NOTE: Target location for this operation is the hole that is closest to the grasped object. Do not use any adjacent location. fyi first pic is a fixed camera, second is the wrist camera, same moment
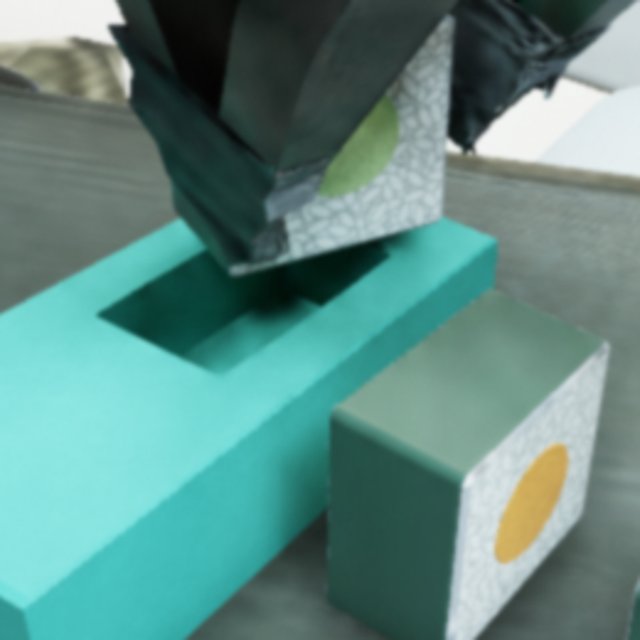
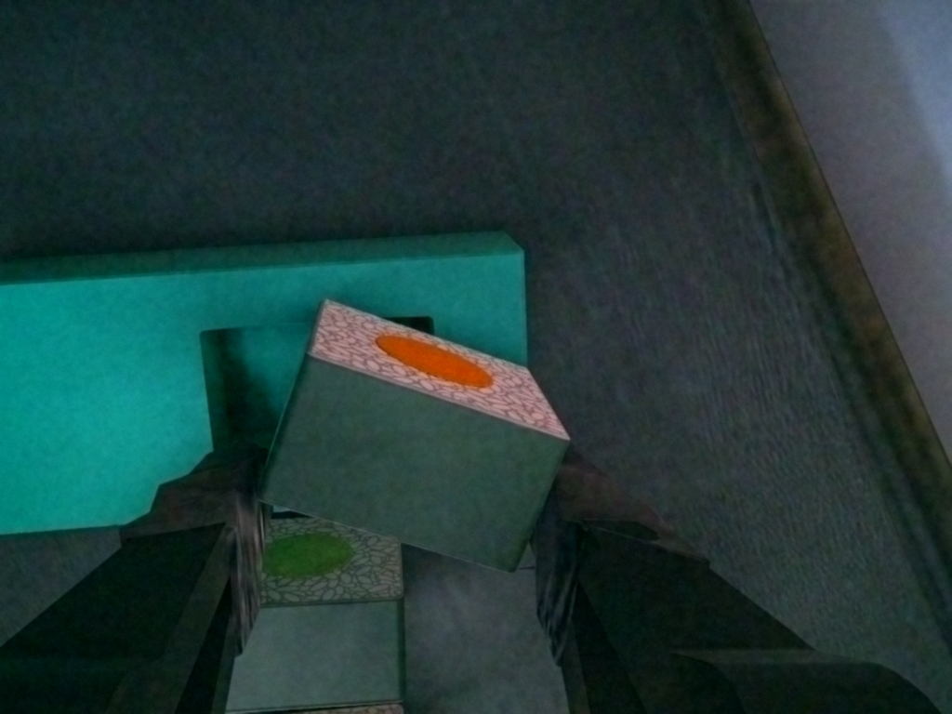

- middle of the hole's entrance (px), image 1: (253, 283)
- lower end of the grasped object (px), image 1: (312, 218)
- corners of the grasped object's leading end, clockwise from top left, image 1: (172, 213), (380, 166), (443, 223), (230, 280)
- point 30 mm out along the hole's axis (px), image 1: (243, 109)
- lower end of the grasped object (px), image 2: (406, 389)
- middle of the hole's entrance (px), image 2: (323, 389)
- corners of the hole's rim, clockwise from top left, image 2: (198, 329), (433, 313), (440, 446), (214, 463)
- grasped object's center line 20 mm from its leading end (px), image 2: (412, 428)
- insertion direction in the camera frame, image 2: [-0.10, -0.25, 0.96]
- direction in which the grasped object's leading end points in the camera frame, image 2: [-0.11, -0.25, 0.96]
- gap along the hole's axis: 5.0 mm
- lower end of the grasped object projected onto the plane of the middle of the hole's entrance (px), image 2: (405, 381)
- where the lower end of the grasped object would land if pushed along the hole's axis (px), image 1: (312, 244)
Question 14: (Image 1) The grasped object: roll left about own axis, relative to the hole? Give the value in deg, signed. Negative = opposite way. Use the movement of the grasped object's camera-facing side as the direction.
23
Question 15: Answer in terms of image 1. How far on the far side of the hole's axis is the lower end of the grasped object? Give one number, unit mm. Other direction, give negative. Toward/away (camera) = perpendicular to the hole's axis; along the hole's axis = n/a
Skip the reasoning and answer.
10.8
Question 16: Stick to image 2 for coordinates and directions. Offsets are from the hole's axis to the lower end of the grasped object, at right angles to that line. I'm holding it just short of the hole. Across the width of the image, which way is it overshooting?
To the right.
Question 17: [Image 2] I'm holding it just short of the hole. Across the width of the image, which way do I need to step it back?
To the left.
